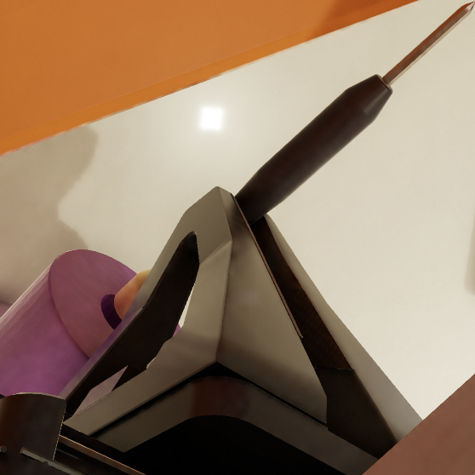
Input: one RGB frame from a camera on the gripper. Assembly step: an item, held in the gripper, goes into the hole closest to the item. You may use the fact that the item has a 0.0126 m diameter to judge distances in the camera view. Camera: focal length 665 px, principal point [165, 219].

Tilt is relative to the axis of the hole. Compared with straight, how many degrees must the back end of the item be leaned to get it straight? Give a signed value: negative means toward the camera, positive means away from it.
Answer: +6°
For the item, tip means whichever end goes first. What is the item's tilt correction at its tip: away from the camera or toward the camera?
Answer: The tip needs 6° toward the camera.
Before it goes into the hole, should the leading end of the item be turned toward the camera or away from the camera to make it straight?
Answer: toward
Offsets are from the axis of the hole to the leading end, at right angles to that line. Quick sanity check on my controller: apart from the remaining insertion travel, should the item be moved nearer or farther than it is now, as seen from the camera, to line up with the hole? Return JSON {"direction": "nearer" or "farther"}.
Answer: {"direction": "nearer"}
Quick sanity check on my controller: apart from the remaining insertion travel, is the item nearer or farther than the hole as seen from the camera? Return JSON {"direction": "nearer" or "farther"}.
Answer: {"direction": "farther"}
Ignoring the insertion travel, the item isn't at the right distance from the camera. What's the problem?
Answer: It's too far from the camera.
